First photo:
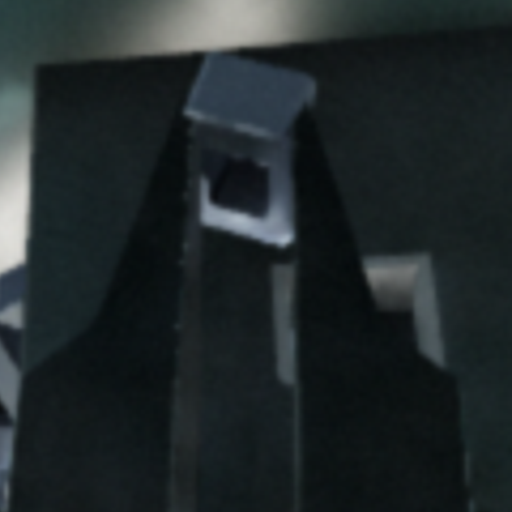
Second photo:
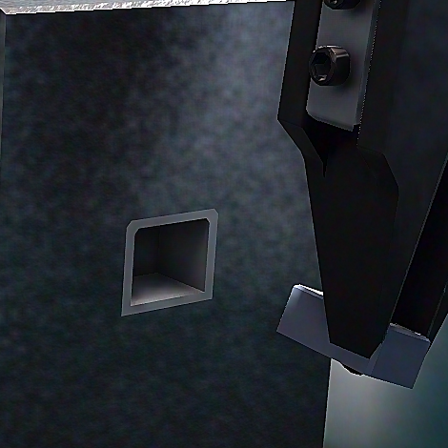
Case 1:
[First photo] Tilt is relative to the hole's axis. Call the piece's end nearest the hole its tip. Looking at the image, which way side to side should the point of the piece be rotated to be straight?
Right
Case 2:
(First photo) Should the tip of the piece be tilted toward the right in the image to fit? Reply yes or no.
yes
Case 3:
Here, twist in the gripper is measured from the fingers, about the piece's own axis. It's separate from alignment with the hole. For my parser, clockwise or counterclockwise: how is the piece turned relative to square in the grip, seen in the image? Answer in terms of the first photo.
clockwise
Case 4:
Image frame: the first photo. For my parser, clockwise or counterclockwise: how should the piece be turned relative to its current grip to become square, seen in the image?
counterclockwise
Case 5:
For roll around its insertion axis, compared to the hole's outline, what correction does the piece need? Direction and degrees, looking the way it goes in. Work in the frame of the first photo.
Counterclockwise 21°
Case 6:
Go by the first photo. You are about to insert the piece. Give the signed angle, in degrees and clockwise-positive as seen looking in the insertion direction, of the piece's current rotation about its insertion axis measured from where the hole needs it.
+21°
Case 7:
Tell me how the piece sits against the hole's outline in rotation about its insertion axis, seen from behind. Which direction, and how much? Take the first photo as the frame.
Clockwise, 21 degrees
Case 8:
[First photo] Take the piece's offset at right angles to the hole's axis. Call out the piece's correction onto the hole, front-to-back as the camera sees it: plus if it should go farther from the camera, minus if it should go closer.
-4.3 mm
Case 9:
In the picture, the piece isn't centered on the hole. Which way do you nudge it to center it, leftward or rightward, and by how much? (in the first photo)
Rightward, 10.2 mm
